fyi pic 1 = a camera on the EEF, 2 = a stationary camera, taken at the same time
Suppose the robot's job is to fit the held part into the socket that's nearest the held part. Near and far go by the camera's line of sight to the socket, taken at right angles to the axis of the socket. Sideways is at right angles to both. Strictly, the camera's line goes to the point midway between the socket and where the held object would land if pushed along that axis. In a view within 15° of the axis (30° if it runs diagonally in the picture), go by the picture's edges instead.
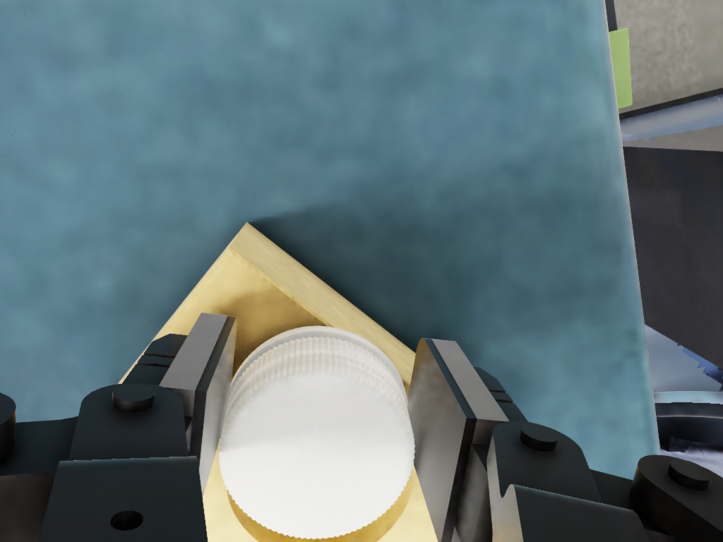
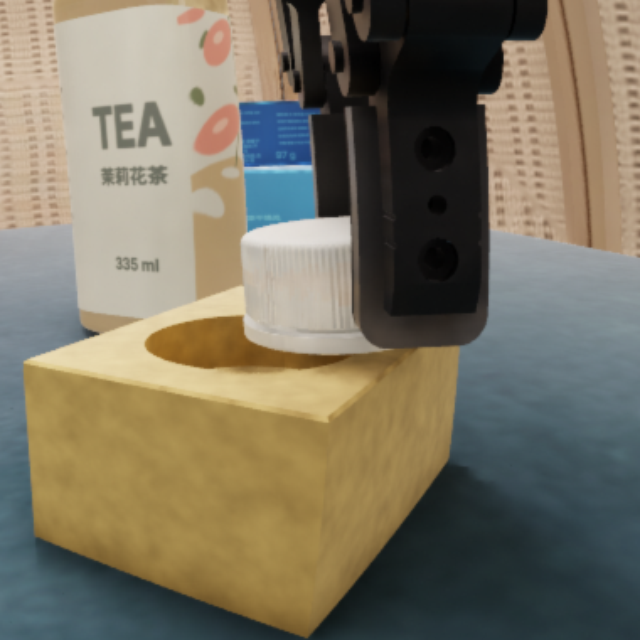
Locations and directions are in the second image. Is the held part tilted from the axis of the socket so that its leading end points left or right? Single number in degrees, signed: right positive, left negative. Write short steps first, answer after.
Leading end at [341, 326]
10 mm back along its center line: [339, 273]
If it were straight, that would be at [342, 273]
The difference has a component of 3.3 px left
At about 5.2 px/mm, that's 3.3 / 5.2 = 0.6 mm
Its tail end leans asin(0.6 / 10) = 3° that way, so its leading end points right
Answer: 3
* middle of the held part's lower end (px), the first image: [317, 409]
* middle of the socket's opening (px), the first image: [321, 479]
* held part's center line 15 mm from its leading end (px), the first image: [317, 448]
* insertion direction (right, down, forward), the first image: [-0.08, -0.22, 0.97]
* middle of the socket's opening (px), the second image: [254, 339]
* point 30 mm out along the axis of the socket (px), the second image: [249, 176]
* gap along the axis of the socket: 1.5 mm
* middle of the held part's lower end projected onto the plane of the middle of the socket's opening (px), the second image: [341, 334]
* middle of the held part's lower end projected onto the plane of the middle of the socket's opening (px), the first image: [317, 406]
